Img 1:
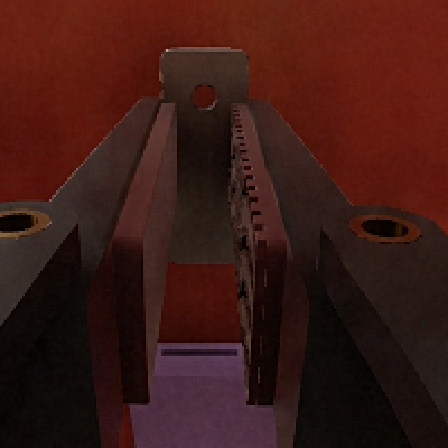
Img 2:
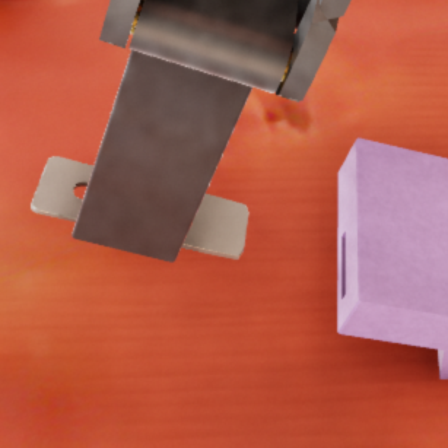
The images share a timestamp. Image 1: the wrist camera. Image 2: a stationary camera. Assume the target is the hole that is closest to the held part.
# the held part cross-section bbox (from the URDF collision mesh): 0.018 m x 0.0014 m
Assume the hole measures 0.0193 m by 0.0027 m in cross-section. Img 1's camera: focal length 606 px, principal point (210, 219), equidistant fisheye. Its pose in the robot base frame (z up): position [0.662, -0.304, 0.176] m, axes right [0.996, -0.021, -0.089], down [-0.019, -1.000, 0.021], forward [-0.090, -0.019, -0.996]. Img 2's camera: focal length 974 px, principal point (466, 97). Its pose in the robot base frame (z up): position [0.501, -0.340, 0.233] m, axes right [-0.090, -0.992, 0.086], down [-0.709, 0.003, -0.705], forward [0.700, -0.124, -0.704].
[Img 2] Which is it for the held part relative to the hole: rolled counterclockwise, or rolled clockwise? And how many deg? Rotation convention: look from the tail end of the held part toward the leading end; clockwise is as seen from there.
Counterclockwise, 6 degrees

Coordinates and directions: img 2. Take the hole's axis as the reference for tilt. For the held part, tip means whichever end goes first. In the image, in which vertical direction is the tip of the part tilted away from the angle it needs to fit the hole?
Down

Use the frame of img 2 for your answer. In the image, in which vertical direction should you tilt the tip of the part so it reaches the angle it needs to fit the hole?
Up
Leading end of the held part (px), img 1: (203, 263)
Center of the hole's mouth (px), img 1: (199, 352)
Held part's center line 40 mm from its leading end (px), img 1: (204, 87)
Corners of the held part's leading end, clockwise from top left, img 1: (165, 262), (241, 261), (241, 264), (164, 264)
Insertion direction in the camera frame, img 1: [0.05, 0.93, 0.35]
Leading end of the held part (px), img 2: (245, 232)
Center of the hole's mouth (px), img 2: (343, 264)
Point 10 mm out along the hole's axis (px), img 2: (305, 257)
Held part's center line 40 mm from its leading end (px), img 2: (75, 190)
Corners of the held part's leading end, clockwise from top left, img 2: (250, 205), (243, 257), (241, 261), (248, 209)
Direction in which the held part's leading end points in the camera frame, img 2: [0.91, 0.28, 0.32]
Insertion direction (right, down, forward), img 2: [0.91, 0.23, 0.35]
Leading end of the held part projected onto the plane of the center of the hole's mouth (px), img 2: (346, 251)
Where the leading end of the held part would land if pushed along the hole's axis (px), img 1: (208, 357)

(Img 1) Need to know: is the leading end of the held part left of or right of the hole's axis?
Right

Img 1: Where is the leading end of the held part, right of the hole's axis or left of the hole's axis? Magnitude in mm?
Right, 2.2 mm
